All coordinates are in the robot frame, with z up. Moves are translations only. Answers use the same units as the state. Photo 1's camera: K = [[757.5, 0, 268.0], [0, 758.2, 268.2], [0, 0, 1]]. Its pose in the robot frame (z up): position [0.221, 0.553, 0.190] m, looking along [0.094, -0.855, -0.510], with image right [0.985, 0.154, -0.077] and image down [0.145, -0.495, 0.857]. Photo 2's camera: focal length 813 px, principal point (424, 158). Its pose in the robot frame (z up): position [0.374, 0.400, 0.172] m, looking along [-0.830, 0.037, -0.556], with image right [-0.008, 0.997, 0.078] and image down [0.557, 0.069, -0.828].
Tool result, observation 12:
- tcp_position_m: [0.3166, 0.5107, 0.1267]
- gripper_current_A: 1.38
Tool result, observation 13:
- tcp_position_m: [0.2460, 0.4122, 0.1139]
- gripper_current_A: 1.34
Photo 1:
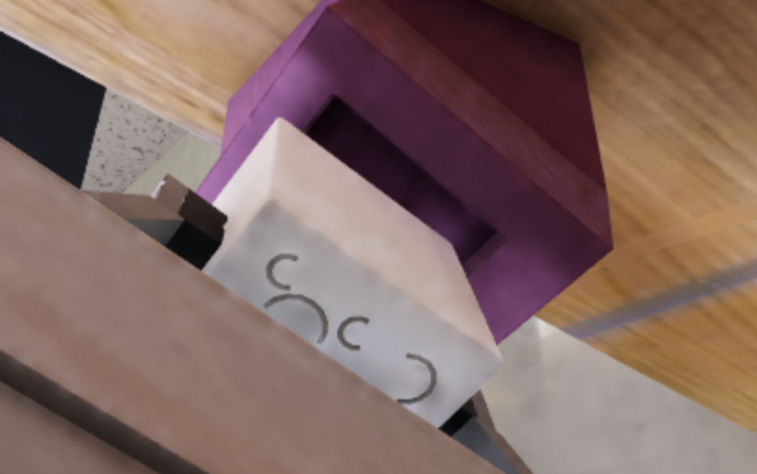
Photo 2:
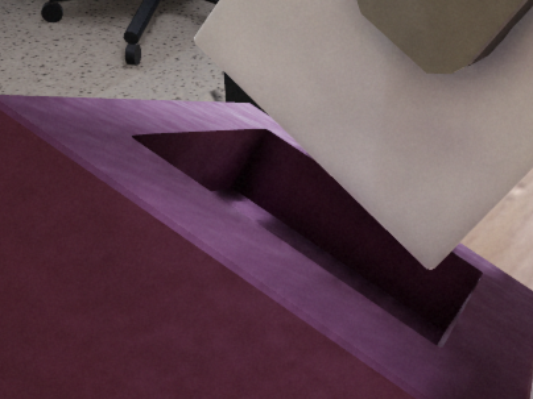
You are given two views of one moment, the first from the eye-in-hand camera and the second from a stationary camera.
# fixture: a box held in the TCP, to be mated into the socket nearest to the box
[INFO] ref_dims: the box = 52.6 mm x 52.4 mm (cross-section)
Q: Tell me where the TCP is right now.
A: [0.2460, 0.4122, 0.1139]

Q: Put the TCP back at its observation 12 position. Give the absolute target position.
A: [0.3166, 0.5107, 0.1267]
